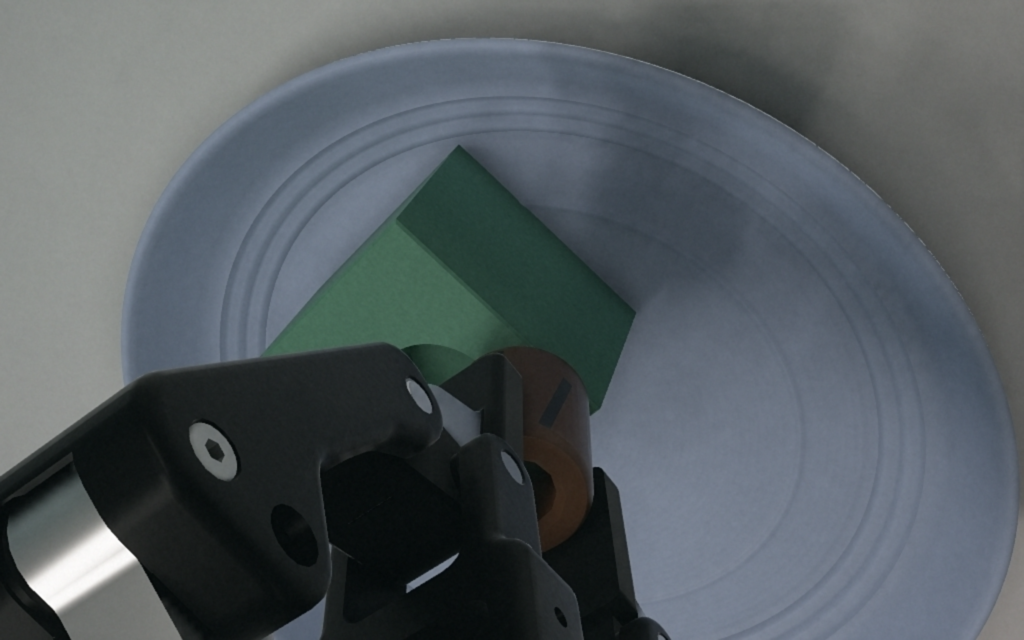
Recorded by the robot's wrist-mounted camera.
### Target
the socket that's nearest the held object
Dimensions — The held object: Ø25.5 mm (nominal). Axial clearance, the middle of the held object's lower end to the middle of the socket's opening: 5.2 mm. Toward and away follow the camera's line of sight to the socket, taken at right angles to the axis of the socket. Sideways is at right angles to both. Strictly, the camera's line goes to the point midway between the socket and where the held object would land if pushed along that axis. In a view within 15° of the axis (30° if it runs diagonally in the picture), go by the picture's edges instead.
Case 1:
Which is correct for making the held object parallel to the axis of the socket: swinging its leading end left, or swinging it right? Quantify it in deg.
right, 11°

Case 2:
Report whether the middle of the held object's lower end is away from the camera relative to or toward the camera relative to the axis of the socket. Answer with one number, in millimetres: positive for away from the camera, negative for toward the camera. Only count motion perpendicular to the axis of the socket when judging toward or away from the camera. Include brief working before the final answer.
Leading end at (520, 401), socket at (440, 403)
Gap along the axis ≈ 5.2 mm
Pushed straight in, it lands at (528, 386)
Its miss has a component of 56.1 px toward the camera
Scale that way ≈ 3.96 px/mm
Offset = 56.1 / 3.96 = 14.2 mm
Answer: -14.2

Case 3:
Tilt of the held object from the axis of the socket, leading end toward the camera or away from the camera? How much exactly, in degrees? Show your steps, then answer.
Leading end at (520, 401)
10 mm back along its center line: (519, 429)
If it were straight, that would be at (505, 432)
The difference has a component of 8.2 px toward the camera
At about 4.25 px/mm, that's 8.2 / 4.25 = 1.9 mm
Its back end leans asin(1.9 / 10) = 11° that way, so its leading end points away from the camera
Answer: away, 11°
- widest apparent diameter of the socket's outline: 139 px
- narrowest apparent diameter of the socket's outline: 105 px
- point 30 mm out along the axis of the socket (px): (384, 498)
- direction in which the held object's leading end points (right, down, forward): [0.03, -0.43, 0.90]
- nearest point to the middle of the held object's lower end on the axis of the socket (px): (431, 418)
